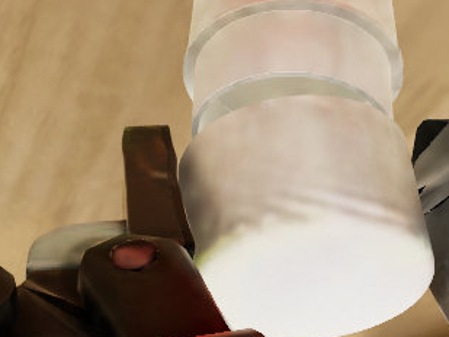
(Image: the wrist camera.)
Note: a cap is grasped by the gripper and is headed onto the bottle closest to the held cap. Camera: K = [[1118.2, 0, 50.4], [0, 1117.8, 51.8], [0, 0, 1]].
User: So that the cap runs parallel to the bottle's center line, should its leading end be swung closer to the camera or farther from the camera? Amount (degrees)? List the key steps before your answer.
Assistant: If it were straight, the cap would be seen about 53° from end-on
It's seen about 56° from end-on
Its tail end leans 56 - 53 = 3° farther from the camera, so its leading end points closer to the camera
Answer: 3° farther
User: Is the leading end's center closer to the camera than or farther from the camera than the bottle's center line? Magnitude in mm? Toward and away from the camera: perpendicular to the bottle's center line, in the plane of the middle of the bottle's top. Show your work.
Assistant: Leading end at (291, 166), bottle at (290, 138)
Gap along the axis ≈ 5.3 mm
Pushed straight on, it lands at (291, 137)
Its miss has a component of 1.5 px closer to the camera
Scale that way ≈ 4.2 px/mm
Offset = 1.5 / 4.2 = 0.4 mm
Answer: 0.4 mm closer
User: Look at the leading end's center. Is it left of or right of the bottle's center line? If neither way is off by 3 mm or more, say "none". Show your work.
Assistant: Leading end at (291, 166), bottle at (290, 138)
Gap along the axis ≈ 5.3 mm
Pushed straight on, it lands at (291, 137)
Its miss has a component of 1.5 px right
Scale that way ≈ 6.91 px/mm
Offset = 1.5 / 6.91 = 0.2 mm
Answer: none
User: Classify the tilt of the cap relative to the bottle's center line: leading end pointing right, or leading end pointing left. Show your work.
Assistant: Leading end at (291, 166)
20 mm back along its center line: (312, 289)
If it were straight, that would be at (289, 286)
The difference has a component of 23.8 px right
At about 7.71 px/mm, that's 23.8 / 7.71 = 3.1 mm
Its tail end leans asin(3.1 / 20) = 9° that way, so its leading end points left
Answer: left
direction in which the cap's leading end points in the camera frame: [0.00, -0.75, 0.66]
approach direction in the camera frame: [0.16, -0.73, 0.66]
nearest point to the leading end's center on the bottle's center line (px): (289, 167)
